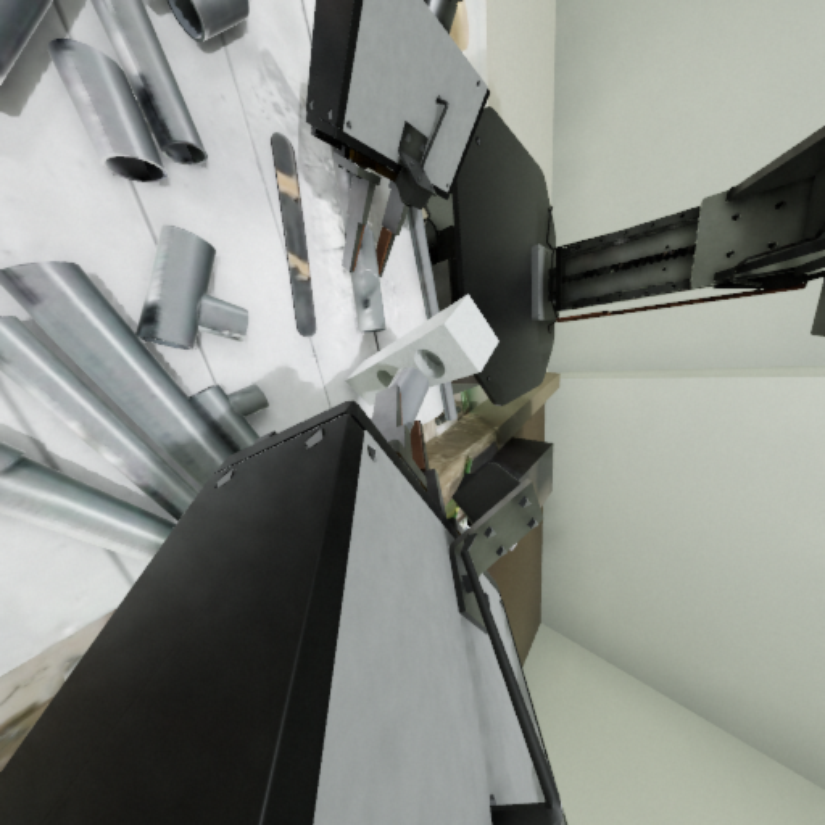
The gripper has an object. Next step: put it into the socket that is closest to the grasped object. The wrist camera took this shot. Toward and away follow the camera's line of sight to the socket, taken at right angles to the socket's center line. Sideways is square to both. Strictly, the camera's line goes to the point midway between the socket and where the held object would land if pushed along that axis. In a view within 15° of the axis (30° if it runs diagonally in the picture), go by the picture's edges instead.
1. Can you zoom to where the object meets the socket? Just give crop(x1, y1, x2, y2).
crop(330, 280, 500, 450)
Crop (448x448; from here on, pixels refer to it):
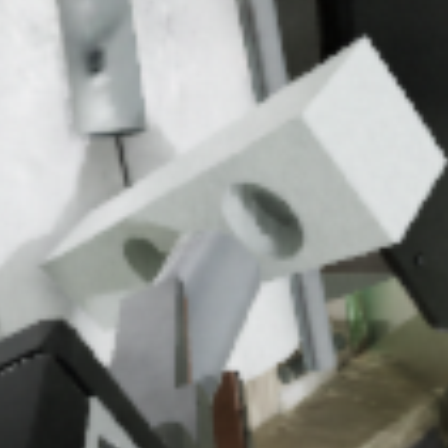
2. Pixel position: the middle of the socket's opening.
(261, 222)
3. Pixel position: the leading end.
(218, 267)
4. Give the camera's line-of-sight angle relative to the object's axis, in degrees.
44°
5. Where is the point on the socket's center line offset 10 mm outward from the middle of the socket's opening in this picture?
(245, 243)
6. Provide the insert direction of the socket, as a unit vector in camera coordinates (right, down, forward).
[0.51, -0.72, 0.47]
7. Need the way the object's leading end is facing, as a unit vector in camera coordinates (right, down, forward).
[0.30, -0.71, 0.64]
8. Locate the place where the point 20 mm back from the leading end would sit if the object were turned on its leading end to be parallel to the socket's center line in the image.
(182, 313)
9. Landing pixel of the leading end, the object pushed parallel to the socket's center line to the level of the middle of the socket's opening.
(247, 229)
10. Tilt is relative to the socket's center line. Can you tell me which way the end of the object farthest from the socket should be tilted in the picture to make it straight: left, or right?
Left
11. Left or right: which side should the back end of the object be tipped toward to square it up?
Left
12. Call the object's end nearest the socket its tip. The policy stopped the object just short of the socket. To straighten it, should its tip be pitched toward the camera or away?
Its tip should be pitched toward the camera.
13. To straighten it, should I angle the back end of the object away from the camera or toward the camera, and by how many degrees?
Away from the camera, 13 degrees
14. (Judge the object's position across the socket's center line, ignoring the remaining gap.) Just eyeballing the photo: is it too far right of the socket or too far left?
It's too far left.
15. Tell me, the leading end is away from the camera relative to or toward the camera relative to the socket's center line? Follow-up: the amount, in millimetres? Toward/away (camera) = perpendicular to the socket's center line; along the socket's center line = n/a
Away, 7.4 mm
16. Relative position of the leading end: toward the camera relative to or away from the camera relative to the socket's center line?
Away
